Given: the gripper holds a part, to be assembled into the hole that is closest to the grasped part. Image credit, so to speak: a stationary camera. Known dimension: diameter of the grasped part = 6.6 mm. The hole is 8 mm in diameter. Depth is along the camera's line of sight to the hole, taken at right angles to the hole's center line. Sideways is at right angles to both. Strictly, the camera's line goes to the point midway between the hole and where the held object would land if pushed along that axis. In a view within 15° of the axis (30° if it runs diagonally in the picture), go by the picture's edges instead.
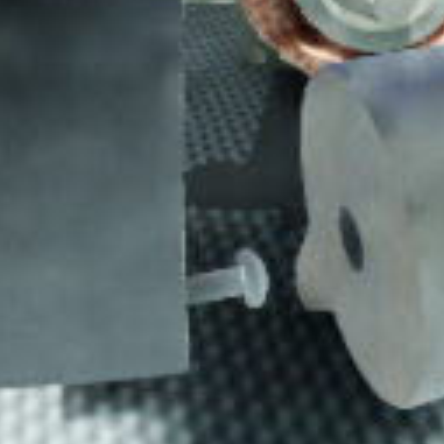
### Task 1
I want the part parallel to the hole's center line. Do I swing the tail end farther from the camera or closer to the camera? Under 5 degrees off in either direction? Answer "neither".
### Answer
neither
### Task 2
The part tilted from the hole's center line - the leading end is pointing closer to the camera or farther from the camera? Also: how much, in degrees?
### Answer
0 degrees
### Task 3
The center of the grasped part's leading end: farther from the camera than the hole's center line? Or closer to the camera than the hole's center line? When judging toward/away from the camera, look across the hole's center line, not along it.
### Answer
Farther
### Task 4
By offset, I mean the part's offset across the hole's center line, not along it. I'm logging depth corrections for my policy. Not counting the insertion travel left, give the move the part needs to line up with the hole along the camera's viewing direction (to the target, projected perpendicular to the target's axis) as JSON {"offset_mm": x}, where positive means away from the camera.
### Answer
{"offset_mm": -2.4}
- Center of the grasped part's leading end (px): (265, 275)
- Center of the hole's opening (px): (350, 239)
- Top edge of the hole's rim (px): (342, 205)
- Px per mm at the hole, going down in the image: 8.7
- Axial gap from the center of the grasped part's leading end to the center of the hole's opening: 10.1 mm
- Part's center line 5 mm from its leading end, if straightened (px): (221, 283)
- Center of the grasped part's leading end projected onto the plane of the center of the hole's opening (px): (349, 256)
